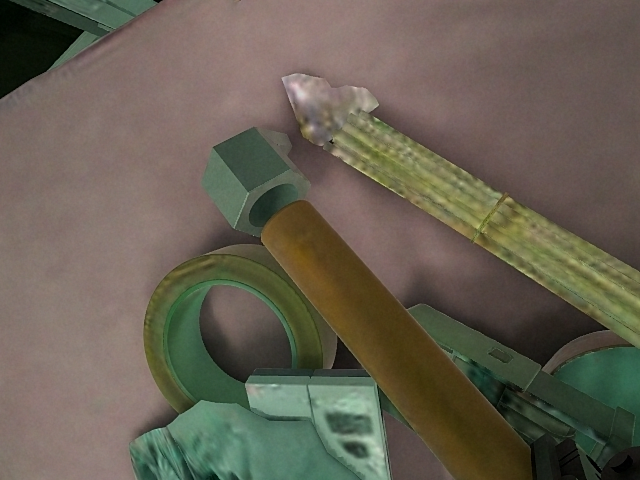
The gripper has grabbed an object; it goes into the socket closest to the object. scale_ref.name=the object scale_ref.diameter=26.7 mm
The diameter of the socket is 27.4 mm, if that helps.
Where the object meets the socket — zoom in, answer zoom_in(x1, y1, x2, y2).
zoom_in(180, 110, 490, 420)
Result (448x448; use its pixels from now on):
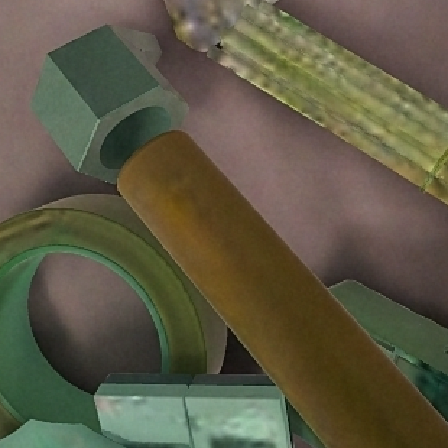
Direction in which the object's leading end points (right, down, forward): [-0.62, -0.71, 0.32]
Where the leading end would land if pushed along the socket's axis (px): [122, 124]
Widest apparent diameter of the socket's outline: 85 px
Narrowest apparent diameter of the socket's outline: 44 px
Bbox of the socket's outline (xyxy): [99, 106, 170, 169]
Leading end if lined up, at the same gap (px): [163, 173]
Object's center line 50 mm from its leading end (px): [261, 288]
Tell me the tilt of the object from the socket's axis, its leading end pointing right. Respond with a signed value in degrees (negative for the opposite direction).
-1
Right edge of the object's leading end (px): [185, 131]
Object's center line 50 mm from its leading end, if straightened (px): [255, 289]
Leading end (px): [151, 159]
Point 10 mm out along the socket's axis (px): [153, 159]
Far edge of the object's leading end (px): [161, 172]
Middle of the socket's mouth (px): [136, 138]
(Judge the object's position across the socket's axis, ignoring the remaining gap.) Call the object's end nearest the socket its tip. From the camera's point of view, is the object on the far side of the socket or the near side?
The near side
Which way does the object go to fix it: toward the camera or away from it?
Away from the camera, 11.8 mm.
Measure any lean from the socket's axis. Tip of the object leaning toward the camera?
Yes
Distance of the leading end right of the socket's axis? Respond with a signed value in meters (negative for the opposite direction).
-0.0004
